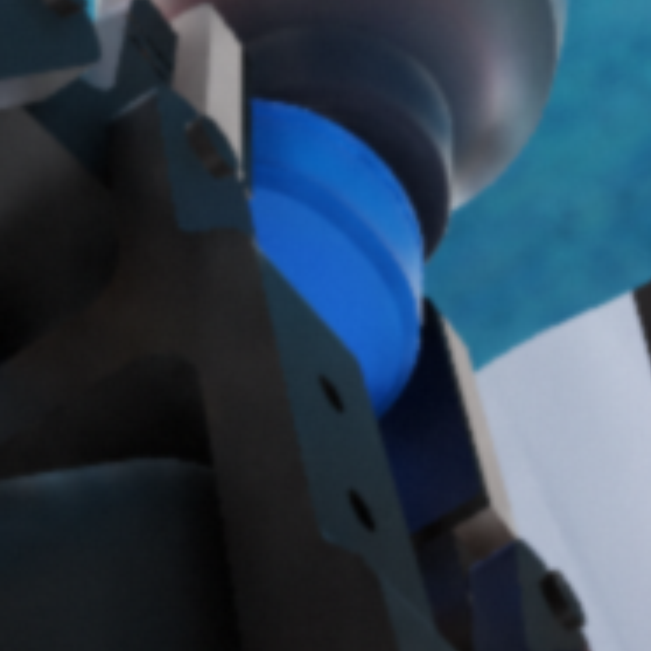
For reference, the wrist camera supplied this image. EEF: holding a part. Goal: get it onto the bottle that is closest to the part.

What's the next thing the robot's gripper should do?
Swing the part's tail end 3° to the right and 5° further from the camera, pivoting on its leading end. Shift the part 6.1 mm to the right and 1.9 mm nearer to the camera. Then push it straight on.
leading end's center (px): (260, 246)
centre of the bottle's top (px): (320, 211)
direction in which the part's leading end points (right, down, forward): [0.05, -0.40, 0.91]
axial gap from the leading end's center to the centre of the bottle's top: 3.7 mm
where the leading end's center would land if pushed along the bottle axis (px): (261, 224)
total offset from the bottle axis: 6.3 mm
